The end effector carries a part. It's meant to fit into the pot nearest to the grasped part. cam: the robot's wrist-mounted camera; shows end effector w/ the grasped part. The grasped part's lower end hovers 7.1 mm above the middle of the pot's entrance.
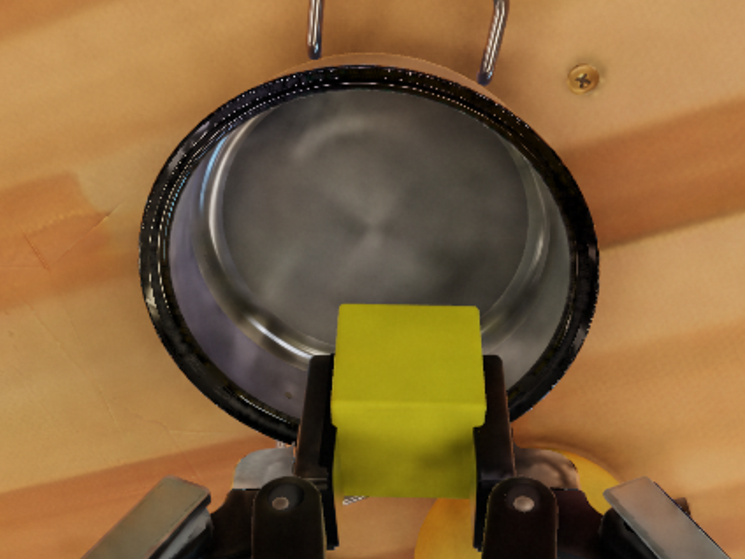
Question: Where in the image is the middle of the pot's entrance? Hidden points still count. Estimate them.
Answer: (367, 294)

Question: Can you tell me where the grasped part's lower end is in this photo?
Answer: (407, 352)

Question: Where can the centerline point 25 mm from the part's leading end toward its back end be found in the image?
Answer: (406, 439)

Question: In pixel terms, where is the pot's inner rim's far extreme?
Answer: (358, 454)

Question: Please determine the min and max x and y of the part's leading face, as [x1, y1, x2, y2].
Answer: [339, 300, 479, 398]

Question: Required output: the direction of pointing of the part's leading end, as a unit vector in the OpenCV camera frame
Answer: [0.02, -0.72, 0.70]

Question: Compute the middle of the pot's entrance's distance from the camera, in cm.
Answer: 19.8 cm

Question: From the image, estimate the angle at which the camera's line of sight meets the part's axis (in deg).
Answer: 44.2 degrees

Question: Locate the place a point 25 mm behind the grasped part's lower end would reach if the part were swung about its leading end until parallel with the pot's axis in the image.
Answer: (404, 428)

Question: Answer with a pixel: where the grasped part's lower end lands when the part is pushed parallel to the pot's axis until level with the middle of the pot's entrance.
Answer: (408, 333)

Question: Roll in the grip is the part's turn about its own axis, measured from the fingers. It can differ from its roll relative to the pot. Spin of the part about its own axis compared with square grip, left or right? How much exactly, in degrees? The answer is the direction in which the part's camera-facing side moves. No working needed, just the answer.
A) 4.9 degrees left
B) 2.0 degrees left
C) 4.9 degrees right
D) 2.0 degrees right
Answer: D

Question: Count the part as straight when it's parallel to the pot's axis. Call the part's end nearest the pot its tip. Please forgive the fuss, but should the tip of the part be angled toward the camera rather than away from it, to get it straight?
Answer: No

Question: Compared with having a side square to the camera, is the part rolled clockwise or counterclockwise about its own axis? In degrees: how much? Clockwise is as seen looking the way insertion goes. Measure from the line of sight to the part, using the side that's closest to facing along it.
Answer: clockwise, 1.1 degrees

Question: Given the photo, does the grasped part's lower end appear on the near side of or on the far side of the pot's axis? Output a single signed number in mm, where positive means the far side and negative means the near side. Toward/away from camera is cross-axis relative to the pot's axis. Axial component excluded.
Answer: 10
